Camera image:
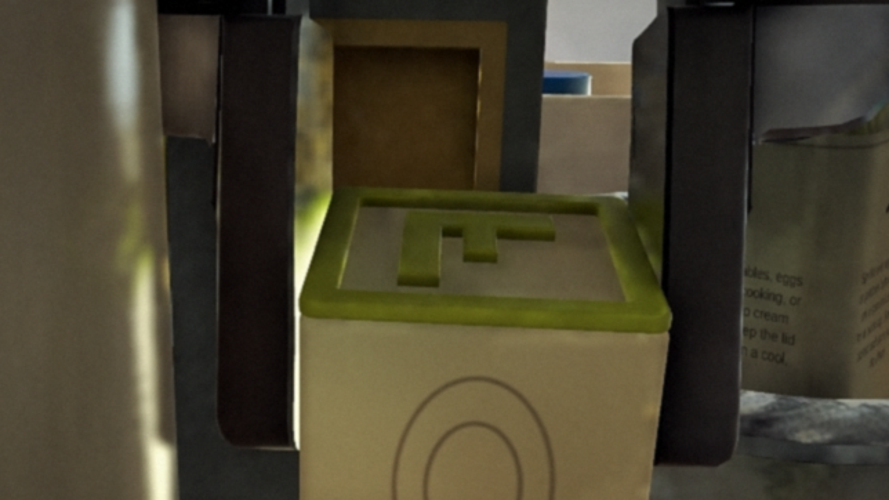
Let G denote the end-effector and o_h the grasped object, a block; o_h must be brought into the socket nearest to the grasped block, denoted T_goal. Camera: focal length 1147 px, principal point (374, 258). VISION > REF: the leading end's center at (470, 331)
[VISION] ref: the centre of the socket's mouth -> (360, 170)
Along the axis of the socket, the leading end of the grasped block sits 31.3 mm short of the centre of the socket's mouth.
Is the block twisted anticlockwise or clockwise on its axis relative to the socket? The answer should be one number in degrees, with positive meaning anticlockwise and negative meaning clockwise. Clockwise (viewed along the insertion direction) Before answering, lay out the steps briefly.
Across its leading end, its midline runs from (333, 323) to (609, 338)
Matched to the socket, that would run from (333, 325) to (609, 337)
So it's rolled about 1° clockwise
Answer: -1

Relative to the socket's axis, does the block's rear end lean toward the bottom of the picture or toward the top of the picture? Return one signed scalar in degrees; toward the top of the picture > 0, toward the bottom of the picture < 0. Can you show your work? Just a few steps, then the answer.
Leading end at (470, 331)
20 mm back along its center line: (468, 428)
If it were straight, that would be at (470, 402)
The difference has a component of 25.8 px toward the bottom of the picture
At about 10.61 px/mm, that's 25.8 / 10.61 = 2.4 mm
Its rear end leans asin(2.4 / 20) = 7° that way, so its leading end points toward the top of the picture
Answer: -7

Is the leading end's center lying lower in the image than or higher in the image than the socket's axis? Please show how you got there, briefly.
Leading end at (470, 331), socket at (360, 170)
Gap along the axis ≈ 31.3 mm
Pushed straight in, it lands at (470, 256)
Its miss has a component of 83.5 px toward the bottom of the picture
Scale that way ≈ 7.52 px/mm
Offset = 83.5 / 7.52 = 11.1 mm
Answer: lower

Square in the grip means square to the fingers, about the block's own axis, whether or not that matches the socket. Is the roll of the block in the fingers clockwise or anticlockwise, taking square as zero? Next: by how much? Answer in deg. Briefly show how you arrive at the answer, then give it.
Across its leading end, its midline runs from (333, 323) to (609, 338)
Square in the fingers, that would run from (333, 328) to (609, 333)
So it's rolled about 2° clockwise
Answer: clockwise, 2°
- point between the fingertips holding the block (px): (474, 435)
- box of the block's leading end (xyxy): [332, 182, 624, 468]
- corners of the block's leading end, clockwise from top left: (334, 182), (624, 195), (595, 468), (332, 452)
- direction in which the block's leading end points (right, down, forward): [0.08, -0.37, 0.93]
